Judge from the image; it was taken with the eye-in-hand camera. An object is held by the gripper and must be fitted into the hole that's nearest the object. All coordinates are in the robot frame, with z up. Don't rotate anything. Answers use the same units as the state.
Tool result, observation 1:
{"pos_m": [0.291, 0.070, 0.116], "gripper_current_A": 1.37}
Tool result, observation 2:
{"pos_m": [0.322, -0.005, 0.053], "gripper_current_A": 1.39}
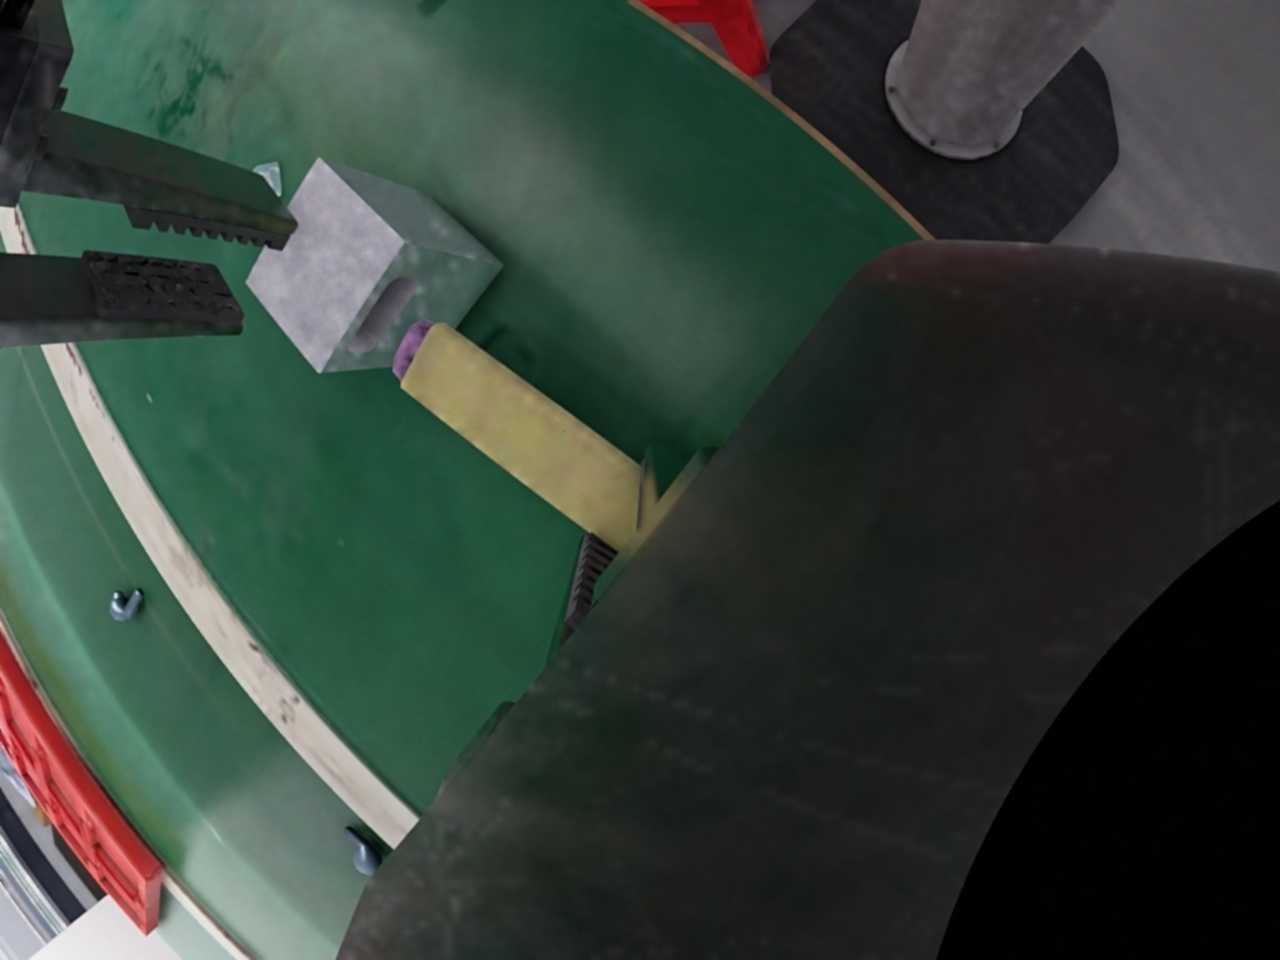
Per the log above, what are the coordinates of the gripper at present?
[0.322, -0.005, 0.053]
